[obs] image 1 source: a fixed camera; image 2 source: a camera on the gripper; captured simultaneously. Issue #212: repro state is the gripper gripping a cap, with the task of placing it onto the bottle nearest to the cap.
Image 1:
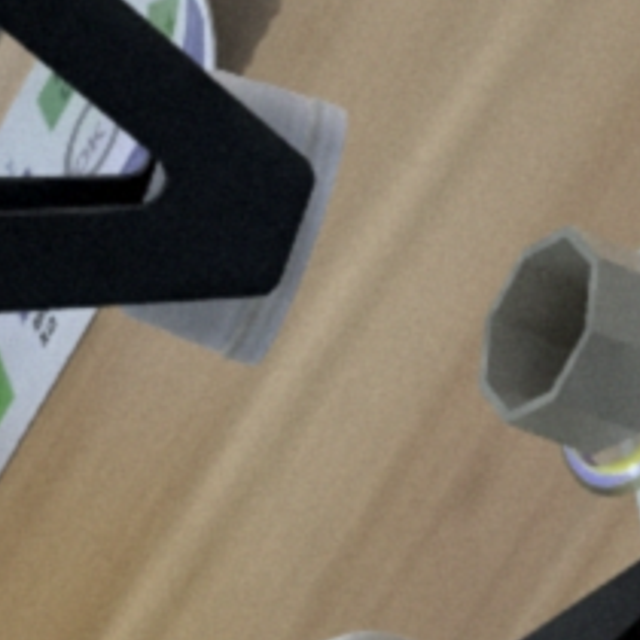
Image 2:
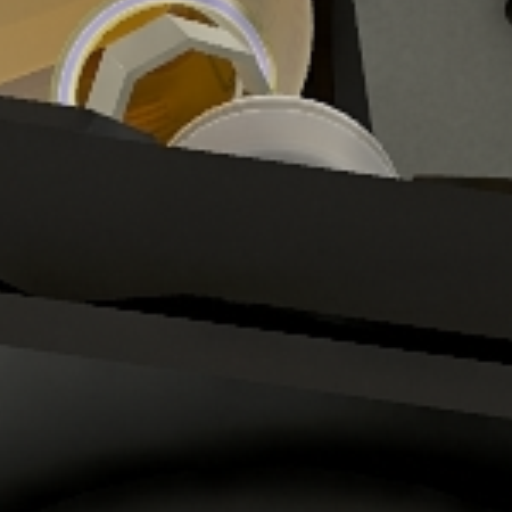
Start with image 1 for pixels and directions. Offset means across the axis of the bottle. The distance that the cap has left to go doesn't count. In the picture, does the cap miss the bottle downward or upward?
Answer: It misses downward in the picture.
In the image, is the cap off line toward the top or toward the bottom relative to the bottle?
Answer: Toward the bottom
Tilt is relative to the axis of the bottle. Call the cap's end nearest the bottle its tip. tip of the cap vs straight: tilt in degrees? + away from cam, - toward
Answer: -18°
